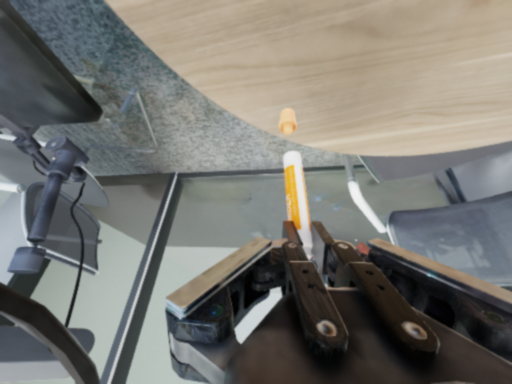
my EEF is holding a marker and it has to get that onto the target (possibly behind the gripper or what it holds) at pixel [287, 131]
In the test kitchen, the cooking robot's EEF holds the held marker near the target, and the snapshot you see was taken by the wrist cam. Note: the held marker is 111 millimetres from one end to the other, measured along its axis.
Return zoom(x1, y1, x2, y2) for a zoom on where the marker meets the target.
zoom(250, 110, 350, 210)
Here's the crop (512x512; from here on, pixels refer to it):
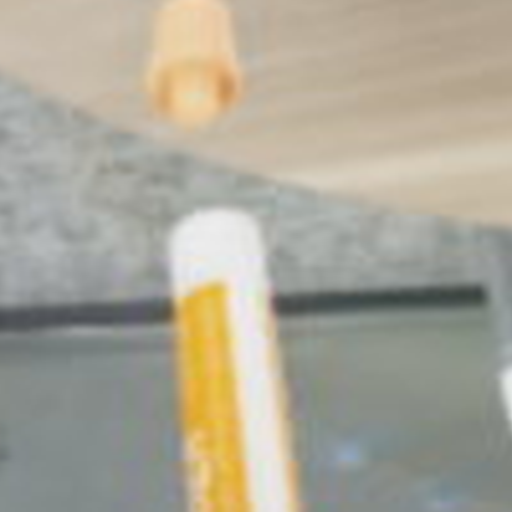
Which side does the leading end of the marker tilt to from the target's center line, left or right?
left
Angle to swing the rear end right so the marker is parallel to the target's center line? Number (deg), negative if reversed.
-4
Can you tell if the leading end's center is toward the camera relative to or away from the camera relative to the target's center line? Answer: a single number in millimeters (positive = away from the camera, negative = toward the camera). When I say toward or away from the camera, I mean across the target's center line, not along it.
1.9
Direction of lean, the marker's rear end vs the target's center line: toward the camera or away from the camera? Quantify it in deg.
1° toward
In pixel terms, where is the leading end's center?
(215, 239)
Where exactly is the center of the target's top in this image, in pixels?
(194, 110)
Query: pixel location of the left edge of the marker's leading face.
(170, 243)
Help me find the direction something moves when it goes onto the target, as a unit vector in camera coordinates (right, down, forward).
[0.07, -0.85, 0.52]
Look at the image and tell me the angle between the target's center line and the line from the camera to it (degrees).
42
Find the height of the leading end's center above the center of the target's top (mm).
33.8
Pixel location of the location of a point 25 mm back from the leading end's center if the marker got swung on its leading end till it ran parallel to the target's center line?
(218, 345)
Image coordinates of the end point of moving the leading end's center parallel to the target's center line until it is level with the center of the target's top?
(211, 115)
